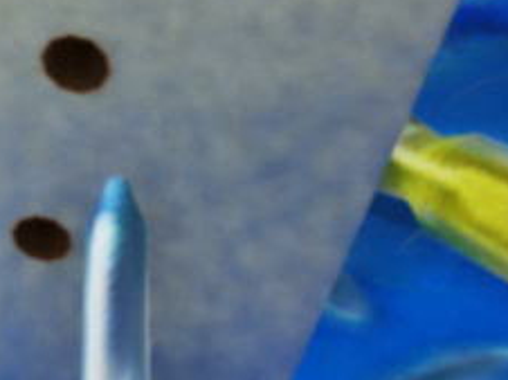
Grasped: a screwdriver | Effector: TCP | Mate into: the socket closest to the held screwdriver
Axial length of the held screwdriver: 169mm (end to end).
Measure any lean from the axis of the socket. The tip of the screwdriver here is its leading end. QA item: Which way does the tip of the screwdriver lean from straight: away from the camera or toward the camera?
The tip leans 7° toward the camera.
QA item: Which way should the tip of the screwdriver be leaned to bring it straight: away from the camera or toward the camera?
The tip should be leaned 7° away from the camera.
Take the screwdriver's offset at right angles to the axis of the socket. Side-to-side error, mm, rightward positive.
7.4 mm
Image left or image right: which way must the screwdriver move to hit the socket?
Image left
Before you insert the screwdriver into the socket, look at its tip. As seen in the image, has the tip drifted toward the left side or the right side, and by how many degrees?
The left side, 10 degrees
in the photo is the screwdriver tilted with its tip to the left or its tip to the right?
left
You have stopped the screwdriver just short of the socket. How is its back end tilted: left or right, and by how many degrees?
Right, 10°
